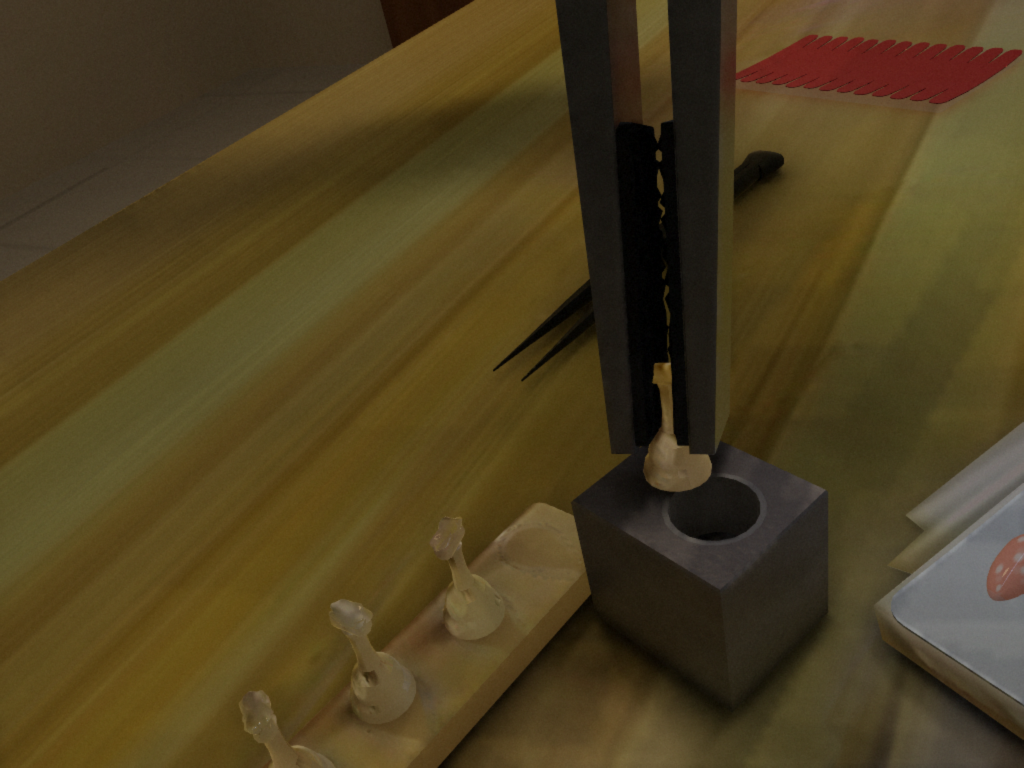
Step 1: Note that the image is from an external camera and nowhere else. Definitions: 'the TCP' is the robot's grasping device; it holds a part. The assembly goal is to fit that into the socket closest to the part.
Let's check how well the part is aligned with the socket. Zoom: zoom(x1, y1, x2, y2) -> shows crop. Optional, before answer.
zoom(510, 340, 790, 620)
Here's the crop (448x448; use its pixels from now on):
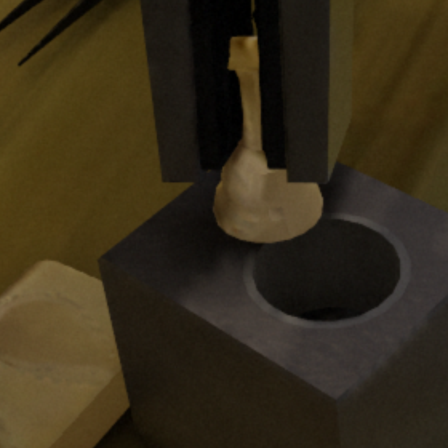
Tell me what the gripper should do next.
Swing the part's top 5 degrees toward the viewer, pivoting on its lower end. Shift the part 5.4 mm to the right and 9.3 mm toward the viewer. Then push it straight in.
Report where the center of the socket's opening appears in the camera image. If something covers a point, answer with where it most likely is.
(325, 268)
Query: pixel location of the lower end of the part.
(268, 209)
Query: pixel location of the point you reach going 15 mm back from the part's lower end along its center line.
(255, 97)
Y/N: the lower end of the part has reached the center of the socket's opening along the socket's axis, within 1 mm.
Yes
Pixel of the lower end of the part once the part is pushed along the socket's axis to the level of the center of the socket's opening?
(268, 214)
